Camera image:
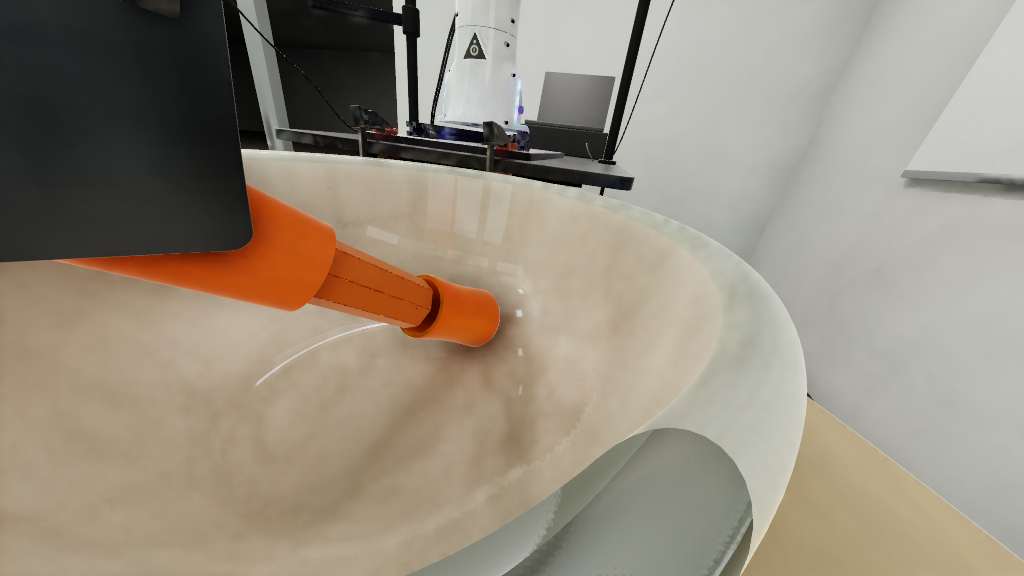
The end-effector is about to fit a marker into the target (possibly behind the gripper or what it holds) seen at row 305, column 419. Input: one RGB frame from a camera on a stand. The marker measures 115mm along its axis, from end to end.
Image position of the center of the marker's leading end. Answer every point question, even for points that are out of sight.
(413, 303)
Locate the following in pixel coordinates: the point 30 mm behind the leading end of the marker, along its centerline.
(288, 259)
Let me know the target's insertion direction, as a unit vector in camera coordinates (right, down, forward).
[0.47, 0.21, 0.86]
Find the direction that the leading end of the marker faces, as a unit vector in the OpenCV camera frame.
[0.48, 0.31, 0.82]
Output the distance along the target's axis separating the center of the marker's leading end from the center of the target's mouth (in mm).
1.8 mm
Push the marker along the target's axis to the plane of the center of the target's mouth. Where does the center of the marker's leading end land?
(419, 304)
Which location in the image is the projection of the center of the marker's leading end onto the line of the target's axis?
(413, 304)
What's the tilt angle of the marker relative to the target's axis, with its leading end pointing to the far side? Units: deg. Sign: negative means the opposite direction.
-2
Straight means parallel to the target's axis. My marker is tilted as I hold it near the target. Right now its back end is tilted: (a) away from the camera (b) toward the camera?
a
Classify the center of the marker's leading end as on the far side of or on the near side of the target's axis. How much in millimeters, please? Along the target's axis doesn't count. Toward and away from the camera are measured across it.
0.0 mm
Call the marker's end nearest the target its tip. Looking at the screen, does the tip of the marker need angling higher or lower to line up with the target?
Higher
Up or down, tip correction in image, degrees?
Up 6°
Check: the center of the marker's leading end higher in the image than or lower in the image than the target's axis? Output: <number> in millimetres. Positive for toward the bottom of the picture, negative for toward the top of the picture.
-0.2
